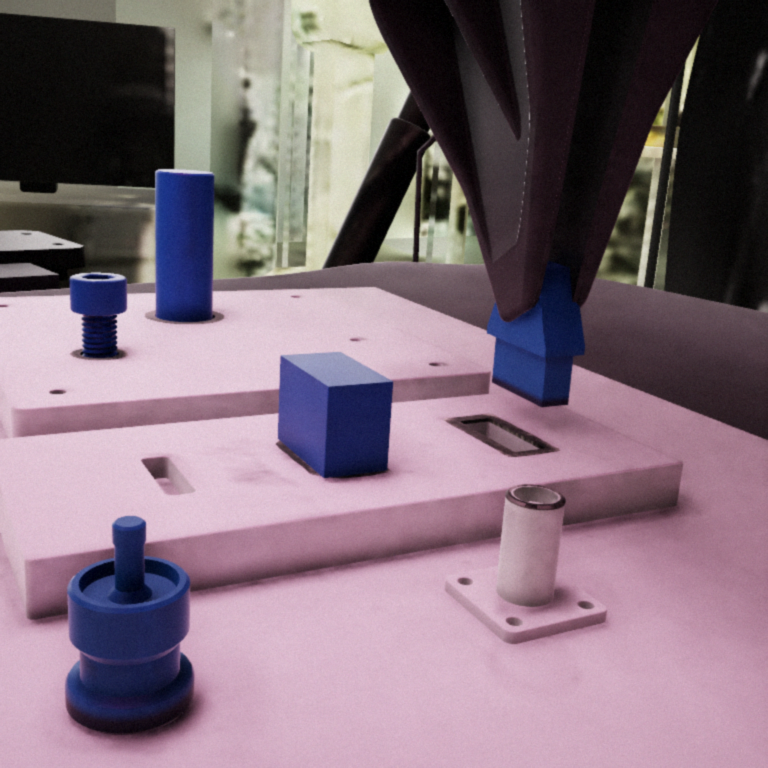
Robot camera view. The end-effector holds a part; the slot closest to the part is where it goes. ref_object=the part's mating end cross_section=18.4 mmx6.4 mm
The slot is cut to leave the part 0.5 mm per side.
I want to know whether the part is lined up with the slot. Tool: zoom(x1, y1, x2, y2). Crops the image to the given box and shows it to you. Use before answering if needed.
zoom(400, 300, 630, 530)
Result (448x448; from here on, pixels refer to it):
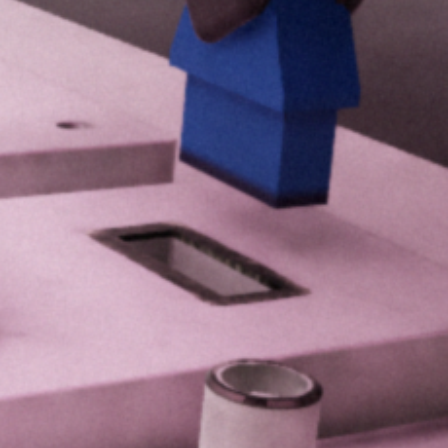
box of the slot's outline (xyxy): [113, 229, 285, 296]
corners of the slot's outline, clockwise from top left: (113, 235), (173, 229), (285, 288), (222, 296)
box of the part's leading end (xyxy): [178, 155, 328, 209]
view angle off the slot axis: 72°
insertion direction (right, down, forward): [-0.06, 0.96, 0.27]
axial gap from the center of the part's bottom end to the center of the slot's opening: 5.6 mm
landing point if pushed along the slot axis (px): (245, 232)
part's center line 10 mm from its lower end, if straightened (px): (260, 88)
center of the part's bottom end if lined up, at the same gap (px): (202, 207)

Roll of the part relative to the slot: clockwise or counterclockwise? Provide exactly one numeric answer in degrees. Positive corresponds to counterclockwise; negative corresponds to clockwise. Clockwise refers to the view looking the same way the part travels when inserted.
-2

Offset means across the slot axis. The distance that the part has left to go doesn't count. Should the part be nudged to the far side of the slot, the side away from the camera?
No

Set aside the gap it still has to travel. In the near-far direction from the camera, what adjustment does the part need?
Move it nearer the camera.

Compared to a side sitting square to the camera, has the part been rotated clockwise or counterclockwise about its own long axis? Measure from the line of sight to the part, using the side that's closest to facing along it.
counterclockwise
